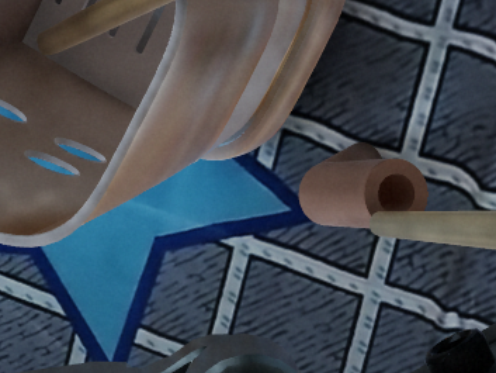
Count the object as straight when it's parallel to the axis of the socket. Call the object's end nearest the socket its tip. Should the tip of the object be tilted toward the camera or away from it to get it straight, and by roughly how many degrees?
Toward the camera, 7°
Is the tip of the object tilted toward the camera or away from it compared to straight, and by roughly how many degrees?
Away from the camera, 7°
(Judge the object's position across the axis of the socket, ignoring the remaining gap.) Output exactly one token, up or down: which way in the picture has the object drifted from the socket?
down
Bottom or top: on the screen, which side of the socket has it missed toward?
bottom
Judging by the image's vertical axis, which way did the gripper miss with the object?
Down
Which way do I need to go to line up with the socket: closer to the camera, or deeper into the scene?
Deeper into the scene.
